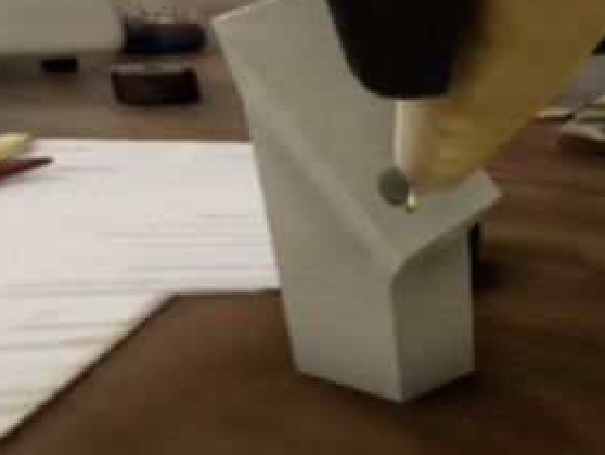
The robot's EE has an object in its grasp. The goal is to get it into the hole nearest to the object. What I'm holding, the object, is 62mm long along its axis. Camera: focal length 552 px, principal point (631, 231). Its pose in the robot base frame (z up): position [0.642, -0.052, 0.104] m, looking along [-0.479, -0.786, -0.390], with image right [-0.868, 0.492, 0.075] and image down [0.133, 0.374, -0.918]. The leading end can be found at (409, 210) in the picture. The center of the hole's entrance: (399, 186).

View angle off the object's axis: 13°
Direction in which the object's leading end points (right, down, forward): [-0.45, 0.18, 0.88]
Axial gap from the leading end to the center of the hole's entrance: 8.8 mm
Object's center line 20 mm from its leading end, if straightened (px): (431, 162)
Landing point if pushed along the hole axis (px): (403, 224)
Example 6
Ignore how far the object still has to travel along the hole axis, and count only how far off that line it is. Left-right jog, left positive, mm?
1.0 mm
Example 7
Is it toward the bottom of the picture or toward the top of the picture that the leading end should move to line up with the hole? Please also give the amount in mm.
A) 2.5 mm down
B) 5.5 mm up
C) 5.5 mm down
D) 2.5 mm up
B
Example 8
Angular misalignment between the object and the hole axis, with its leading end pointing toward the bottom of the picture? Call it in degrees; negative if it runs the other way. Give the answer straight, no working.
-1
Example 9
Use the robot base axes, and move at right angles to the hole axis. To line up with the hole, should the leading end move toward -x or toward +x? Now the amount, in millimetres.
0.3 mm -x
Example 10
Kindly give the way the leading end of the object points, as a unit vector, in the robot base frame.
[0.00, -0.84, -0.54]
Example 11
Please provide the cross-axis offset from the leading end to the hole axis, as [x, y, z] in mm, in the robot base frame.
[-0.3, -3.1, 4.6]
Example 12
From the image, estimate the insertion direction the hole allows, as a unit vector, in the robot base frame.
[0.00, -0.83, -0.55]
